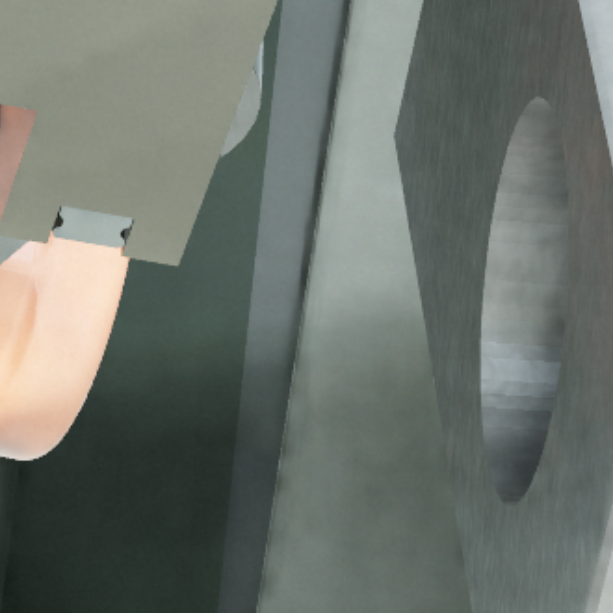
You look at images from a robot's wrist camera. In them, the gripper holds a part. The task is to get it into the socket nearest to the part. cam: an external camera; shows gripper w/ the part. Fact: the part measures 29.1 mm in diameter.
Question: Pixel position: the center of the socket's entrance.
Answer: (523, 301)
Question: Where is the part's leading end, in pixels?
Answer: (86, 268)
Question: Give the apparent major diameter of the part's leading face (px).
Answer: 400
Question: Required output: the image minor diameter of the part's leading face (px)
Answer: 87
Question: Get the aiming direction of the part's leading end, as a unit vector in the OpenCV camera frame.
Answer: [0.93, 0.21, 0.31]
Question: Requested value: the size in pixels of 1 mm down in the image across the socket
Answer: 13.7
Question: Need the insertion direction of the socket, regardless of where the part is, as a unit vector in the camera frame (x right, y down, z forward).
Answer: [0.97, 0.07, 0.23]
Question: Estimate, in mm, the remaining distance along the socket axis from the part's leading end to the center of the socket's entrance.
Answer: 32.2 mm
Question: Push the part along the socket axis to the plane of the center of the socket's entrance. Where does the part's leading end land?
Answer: (523, 300)
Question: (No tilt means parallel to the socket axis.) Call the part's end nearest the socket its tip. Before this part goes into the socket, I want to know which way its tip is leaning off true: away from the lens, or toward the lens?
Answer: Away from the lens
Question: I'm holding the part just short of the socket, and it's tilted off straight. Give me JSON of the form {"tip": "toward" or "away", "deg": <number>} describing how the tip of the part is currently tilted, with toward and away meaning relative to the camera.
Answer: {"tip": "away", "deg": 5}
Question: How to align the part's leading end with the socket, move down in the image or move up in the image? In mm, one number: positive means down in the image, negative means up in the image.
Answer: 0.1
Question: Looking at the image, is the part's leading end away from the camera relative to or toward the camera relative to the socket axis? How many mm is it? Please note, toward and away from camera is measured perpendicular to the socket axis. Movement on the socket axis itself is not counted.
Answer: 0.0 mm
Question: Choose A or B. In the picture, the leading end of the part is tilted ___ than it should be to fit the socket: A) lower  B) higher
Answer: A
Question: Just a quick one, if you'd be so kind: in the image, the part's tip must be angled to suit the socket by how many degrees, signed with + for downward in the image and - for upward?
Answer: -9°
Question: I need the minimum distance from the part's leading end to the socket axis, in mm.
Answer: 0.1
